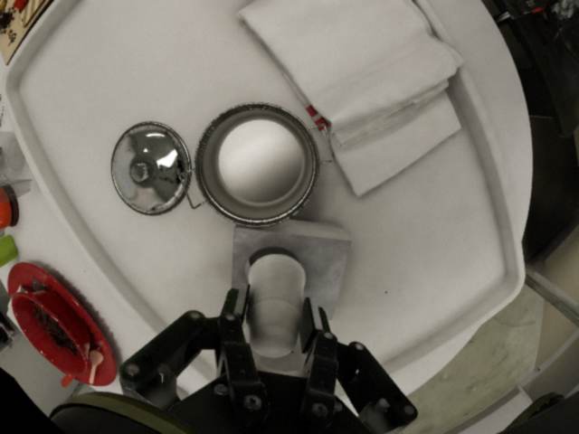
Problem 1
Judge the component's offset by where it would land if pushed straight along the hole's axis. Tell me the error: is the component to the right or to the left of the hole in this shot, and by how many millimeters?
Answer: To the right, 3.1 millimeters

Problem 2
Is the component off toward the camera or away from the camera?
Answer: toward the camera

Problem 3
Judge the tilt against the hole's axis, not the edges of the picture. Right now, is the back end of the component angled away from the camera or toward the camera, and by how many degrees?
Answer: Away from the camera, 5 degrees
